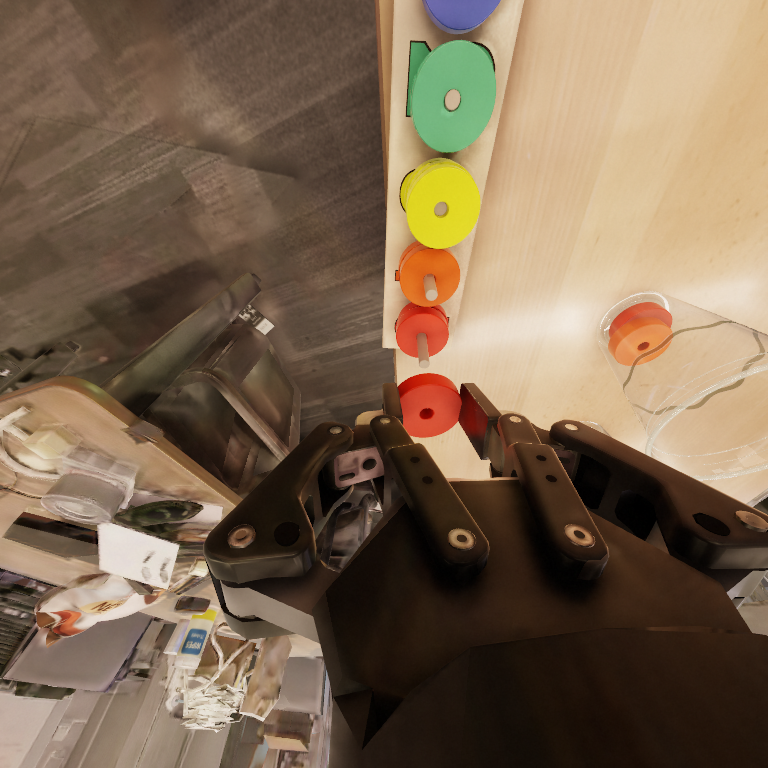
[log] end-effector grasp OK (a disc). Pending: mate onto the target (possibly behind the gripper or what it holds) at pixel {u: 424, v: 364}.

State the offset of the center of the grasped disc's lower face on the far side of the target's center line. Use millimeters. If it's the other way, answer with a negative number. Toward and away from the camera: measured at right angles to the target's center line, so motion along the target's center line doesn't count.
-0.9
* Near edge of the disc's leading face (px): (421, 373)
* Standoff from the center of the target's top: 32.8 mm
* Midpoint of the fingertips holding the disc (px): (426, 399)
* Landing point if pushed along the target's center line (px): (420, 363)
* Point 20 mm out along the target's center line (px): (426, 385)
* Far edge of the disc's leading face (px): (427, 424)

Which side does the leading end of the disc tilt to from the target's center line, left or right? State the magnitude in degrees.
6° left
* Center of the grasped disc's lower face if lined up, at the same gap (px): (428, 401)
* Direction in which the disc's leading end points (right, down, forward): [-0.06, -0.59, 0.81]
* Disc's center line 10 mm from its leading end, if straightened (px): (425, 414)

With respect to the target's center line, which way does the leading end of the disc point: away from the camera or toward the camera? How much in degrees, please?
4° away

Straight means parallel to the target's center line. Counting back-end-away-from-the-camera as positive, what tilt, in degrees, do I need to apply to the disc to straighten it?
4 degrees
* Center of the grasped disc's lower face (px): (424, 400)
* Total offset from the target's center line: 2.3 mm
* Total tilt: 7°
